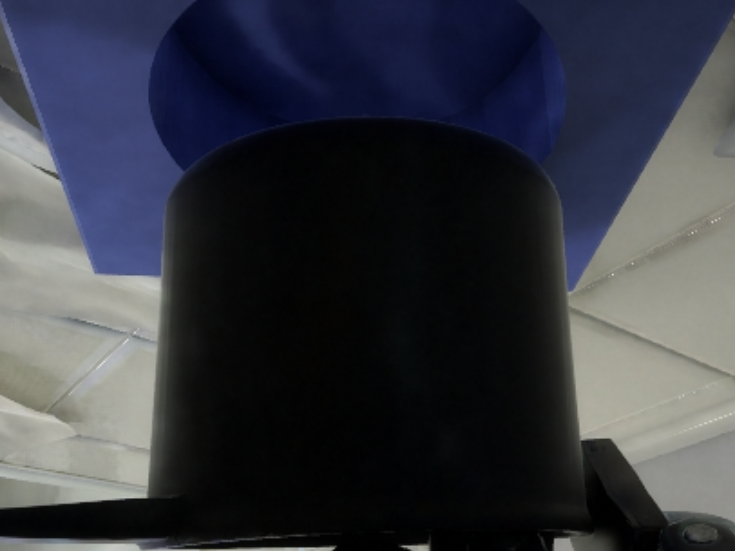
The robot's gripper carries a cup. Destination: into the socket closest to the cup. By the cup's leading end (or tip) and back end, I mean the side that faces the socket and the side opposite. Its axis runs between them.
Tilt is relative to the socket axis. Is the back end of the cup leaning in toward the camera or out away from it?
away

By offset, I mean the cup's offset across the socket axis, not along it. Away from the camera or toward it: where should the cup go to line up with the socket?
Toward it

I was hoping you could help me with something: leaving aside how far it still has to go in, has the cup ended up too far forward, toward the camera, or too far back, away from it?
back
